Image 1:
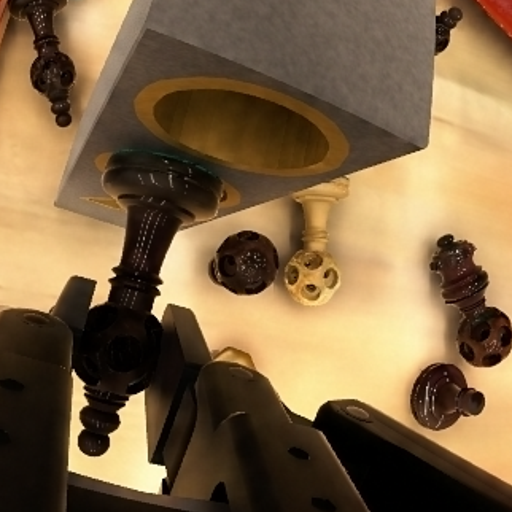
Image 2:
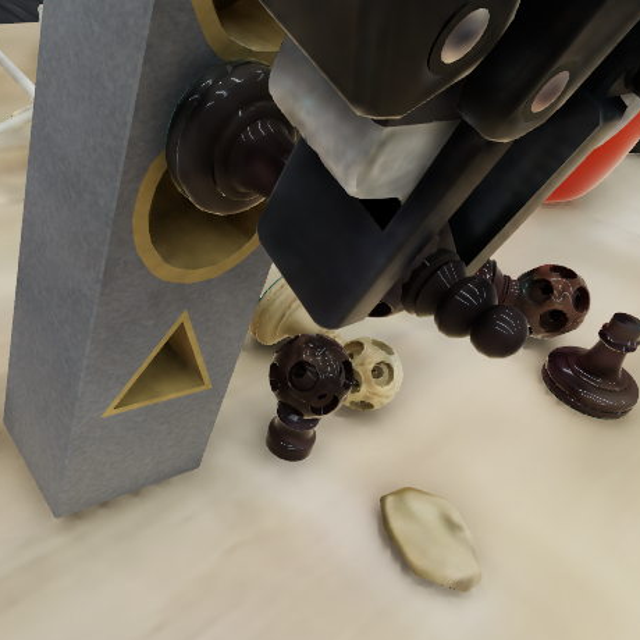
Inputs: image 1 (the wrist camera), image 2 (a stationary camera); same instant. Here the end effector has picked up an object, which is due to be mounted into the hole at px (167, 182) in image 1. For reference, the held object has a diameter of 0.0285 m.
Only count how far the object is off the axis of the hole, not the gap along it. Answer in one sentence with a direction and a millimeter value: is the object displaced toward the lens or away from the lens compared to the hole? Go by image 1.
It is displaced 17 mm toward the lens.
